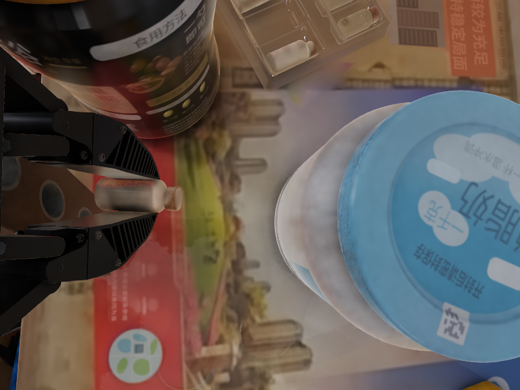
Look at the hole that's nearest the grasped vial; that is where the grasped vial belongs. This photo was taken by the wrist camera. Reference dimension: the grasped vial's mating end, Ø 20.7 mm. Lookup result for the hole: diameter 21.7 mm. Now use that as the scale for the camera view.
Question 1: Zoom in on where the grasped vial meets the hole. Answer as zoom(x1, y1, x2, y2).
zoom(0, 110, 220, 330)
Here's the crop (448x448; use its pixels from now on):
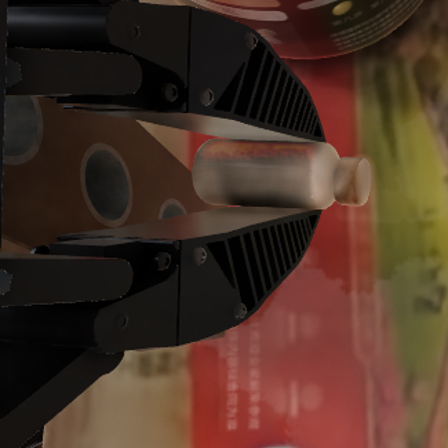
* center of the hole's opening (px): (108, 185)
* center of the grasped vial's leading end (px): (210, 171)
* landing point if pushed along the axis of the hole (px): (108, 185)
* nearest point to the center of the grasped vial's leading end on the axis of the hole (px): (209, 171)
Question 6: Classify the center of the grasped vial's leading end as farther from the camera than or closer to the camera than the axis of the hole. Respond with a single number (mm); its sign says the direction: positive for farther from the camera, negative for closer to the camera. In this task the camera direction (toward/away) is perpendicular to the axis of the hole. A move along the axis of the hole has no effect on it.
0.2
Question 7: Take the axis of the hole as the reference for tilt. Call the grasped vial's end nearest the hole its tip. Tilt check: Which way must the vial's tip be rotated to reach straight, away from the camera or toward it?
The tip must be rotated 12° toward the camera.
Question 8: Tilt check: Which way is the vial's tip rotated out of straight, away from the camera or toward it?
The tip is rotated 12° away from the camera.
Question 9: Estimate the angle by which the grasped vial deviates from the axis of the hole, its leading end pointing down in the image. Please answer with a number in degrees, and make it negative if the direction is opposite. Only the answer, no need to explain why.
-10
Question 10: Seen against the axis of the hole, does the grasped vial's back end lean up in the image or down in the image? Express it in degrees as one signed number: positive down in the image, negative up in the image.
10
